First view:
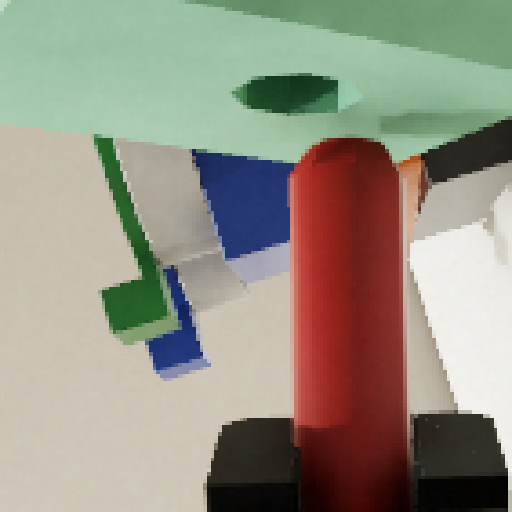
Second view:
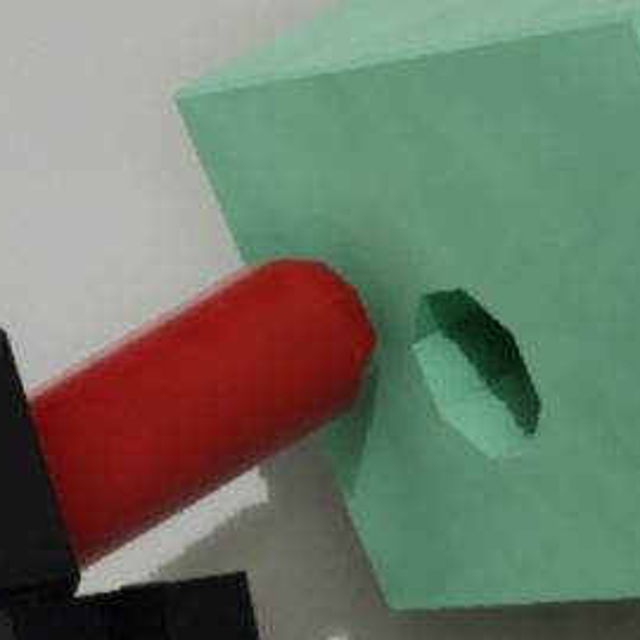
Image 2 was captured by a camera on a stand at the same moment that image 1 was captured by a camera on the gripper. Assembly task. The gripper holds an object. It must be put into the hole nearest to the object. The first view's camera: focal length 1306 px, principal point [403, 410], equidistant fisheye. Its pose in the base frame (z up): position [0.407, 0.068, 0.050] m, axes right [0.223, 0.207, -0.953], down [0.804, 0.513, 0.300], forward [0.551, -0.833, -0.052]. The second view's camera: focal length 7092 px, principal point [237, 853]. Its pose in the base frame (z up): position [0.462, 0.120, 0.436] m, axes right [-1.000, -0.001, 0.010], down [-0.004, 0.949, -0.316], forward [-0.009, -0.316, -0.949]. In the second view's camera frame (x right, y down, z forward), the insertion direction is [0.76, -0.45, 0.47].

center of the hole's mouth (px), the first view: [297, 95]
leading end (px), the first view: [347, 147]
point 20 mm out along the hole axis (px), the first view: [296, 321]
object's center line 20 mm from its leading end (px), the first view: [351, 358]
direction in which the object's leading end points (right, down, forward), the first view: [-0.03, -1.00, 0.10]
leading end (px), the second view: [337, 314]
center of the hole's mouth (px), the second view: [475, 374]
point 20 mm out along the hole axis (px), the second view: [220, 519]
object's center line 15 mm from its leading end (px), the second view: [148, 426]
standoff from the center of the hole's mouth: 2.2 mm
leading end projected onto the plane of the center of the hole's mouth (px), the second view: [364, 299]
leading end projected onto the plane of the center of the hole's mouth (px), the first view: [347, 125]

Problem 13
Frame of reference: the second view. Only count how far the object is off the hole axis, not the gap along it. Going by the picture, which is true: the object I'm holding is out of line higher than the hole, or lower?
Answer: higher

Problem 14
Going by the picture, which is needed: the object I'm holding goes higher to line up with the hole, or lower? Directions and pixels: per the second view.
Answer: lower

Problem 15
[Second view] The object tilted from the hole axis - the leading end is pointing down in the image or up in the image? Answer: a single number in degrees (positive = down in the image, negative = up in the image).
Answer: -1

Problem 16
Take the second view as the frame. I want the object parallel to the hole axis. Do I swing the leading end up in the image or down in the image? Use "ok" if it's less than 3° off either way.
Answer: ok

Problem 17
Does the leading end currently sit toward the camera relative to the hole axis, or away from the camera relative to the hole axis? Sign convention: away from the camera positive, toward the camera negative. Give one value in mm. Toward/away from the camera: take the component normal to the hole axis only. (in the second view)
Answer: 7.0
